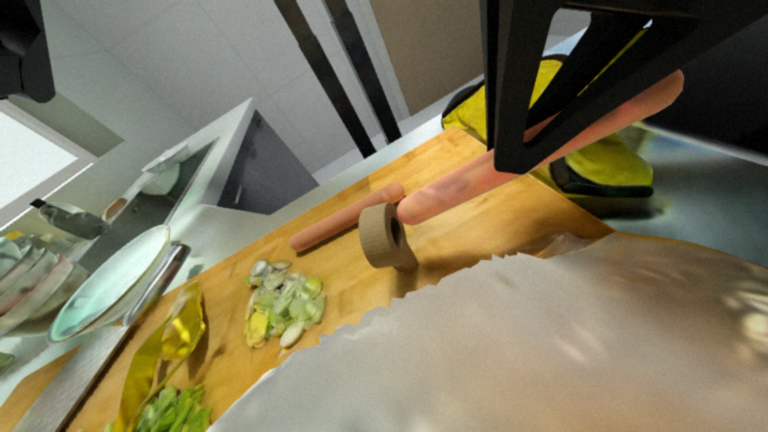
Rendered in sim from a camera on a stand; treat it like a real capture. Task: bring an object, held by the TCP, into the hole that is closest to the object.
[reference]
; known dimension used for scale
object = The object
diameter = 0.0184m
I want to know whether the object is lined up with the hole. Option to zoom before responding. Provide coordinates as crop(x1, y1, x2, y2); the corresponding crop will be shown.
crop(330, 140, 510, 320)
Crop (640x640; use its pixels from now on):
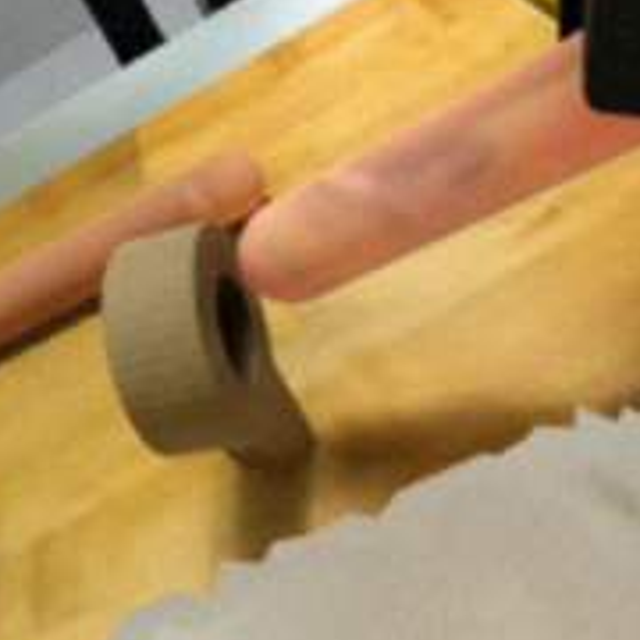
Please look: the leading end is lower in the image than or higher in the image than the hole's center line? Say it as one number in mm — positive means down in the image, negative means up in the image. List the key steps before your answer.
Leading end at (247, 274), hole at (237, 329)
Gap along the axis ≈ 1.8 mm
Pushed straight in, it lands at (238, 276)
Its miss has a component of 51.3 px up in the image
Scale that way ≈ 5.64 px/mm
Offset = 51.3 / 5.64 = 9.1 mm
Answer: -9.1
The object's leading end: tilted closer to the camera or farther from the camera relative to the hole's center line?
farther
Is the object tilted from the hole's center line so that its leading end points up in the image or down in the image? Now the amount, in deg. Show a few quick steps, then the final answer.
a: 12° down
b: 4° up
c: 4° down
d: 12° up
Leading end at (247, 274)
50 mm back along its center line: (511, 139)
If it were straight, that would be at (537, 202)
The difference has a component of 63.6 px up in the image
At about 6.37 px/mm, that's 63.6 / 6.37 = 10.0 mm
Its tail end leans asin(10.0 / 50) = 12° that way, so its leading end points down in the image
Answer: a
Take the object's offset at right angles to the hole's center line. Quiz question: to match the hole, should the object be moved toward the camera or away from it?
Toward it
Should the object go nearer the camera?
Yes
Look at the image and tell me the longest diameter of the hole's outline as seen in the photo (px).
116 px
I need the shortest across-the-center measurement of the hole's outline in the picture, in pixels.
34 px
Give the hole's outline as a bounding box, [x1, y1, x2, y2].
[215, 272, 258, 386]
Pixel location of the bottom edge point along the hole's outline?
(251, 387)
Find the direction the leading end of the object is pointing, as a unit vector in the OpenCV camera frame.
[-0.77, 0.41, 0.48]
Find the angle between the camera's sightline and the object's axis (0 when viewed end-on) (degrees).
64°
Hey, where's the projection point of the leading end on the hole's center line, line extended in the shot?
(247, 326)
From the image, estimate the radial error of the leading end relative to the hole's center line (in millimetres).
11.8 mm
